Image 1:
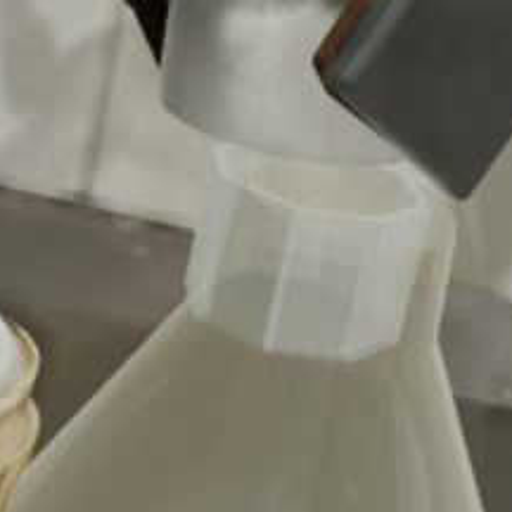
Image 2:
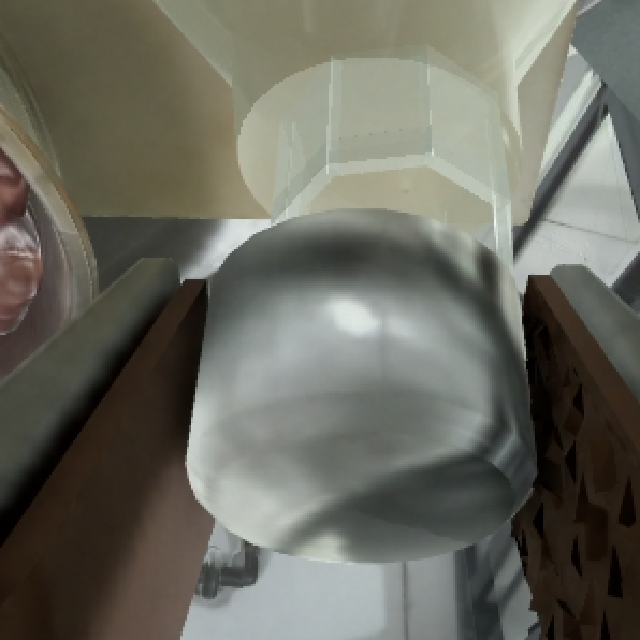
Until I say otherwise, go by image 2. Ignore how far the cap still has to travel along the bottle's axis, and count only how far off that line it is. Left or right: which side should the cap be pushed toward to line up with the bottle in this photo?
right
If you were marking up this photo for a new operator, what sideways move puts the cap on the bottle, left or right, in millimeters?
Right, 3.2 mm
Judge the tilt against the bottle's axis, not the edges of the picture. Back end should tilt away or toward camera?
toward
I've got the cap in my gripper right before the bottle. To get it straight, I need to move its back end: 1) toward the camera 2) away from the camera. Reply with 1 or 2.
1
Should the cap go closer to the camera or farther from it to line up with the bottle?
Closer
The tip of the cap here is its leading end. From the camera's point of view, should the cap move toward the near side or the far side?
Toward the near side.
